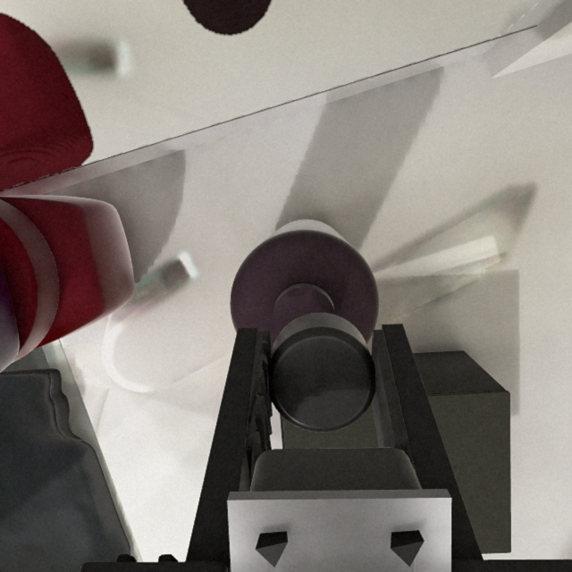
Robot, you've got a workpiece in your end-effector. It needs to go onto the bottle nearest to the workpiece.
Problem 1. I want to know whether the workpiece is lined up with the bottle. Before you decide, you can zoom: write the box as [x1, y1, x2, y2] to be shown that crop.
[210, 240, 400, 430]
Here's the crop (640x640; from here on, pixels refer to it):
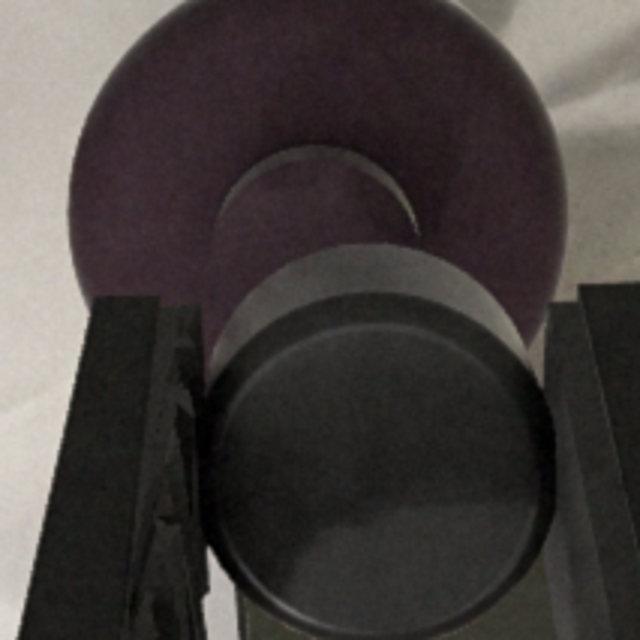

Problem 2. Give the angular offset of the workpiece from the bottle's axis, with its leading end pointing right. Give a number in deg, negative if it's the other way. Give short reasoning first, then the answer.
Leading end at [368, 403]
20 mm back along its center line: [374, 469]
If it were straight, that would be at [373, 467]
The difference has a component of 0.7 px right
At about 10.87 px/mm, that's 0.7 / 10.87 = 0.1 mm
Its tail end leans asin(0.1 / 20) = 0° that way
Answer: 0

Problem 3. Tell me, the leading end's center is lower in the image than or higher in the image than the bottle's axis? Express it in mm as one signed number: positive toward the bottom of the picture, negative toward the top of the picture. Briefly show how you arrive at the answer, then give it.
Leading end at [368, 403], bottle at [315, 266]
Gap along the axis ≈ 31.8 mm
Pushed straight on, it lands at [363, 326]
Its miss has a component of 59.6 px toward the bottom of the picture
Scale that way ≈ 8.07 px/mm
Offset = 59.6 / 8.07 = 7.4 mm
Answer: 7.4

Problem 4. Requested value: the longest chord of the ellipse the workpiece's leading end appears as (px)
329 px

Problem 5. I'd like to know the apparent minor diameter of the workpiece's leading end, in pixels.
316 px

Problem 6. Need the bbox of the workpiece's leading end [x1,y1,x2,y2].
[205, 242, 533, 559]

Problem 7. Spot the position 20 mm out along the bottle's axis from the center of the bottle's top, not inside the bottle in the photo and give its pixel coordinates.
[313, 305]

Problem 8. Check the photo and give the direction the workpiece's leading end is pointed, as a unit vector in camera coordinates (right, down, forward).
[0.04, -0.16, 0.99]

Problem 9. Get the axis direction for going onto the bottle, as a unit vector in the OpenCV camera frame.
[0.04, -0.15, 0.99]

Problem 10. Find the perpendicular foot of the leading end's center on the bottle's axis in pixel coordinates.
[312, 333]
